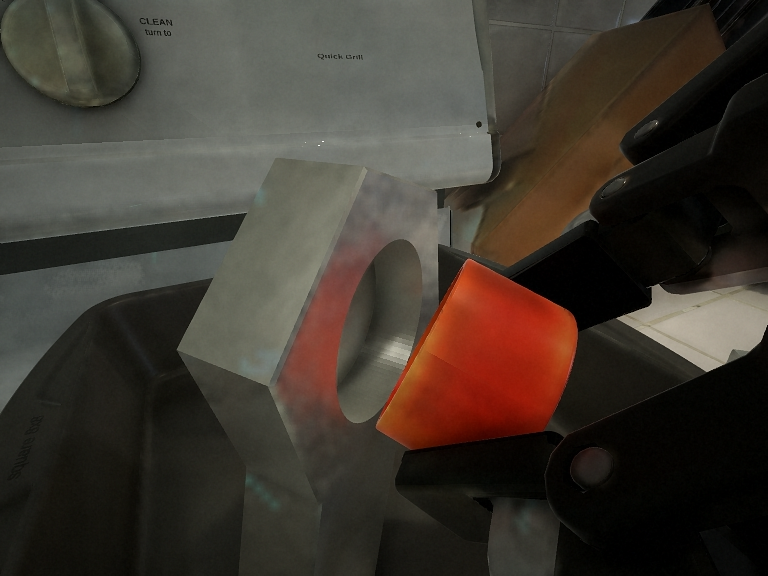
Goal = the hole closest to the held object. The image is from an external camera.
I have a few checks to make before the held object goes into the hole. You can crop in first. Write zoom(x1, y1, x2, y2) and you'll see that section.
zoom(290, 200, 610, 520)
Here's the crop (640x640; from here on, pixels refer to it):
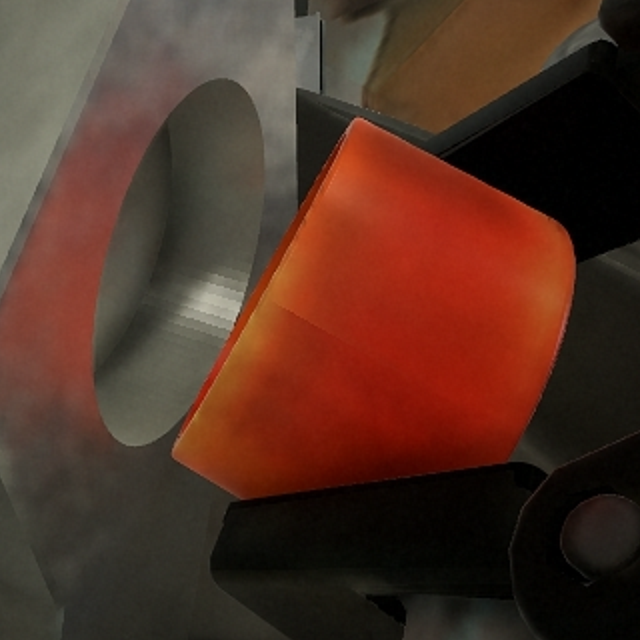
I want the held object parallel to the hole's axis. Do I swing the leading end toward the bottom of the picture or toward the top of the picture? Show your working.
Leading end at (263, 282)
20 mm back along its center line: (422, 371)
If it were straight, that would be at (443, 333)
The difference has a component of 44.5 px toward the bottom of the picture
At about 9.44 px/mm, that's 44.5 / 9.44 = 4.7 mm
Its tail end leans asin(4.7 / 20) = 14° that way, so its leading end points toward the top of the picture
=> down
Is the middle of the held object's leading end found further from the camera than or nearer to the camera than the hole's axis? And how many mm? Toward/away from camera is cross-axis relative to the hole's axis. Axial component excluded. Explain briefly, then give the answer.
Leading end at (263, 282), hole at (194, 262)
Gap along the axis ≈ 9.0 mm
Pushed straight in, it lands at (192, 262)
Its miss has a component of 1.8 px nearer to the camera
Scale that way ≈ 3.16 px/mm
Offset = 1.8 / 3.16 = 0.6 mm
=> nearer, 0.6 mm
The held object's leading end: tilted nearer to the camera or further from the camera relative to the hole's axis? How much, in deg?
nearer, 18 degrees
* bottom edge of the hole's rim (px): (143, 445)
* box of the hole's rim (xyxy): [92, 78, 264, 446]
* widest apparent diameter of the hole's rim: 379 px
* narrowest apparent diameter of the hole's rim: 144 px
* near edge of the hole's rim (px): (110, 238)
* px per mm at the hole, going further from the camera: 3.1
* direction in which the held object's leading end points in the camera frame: [-0.87, -0.48, 0.12]
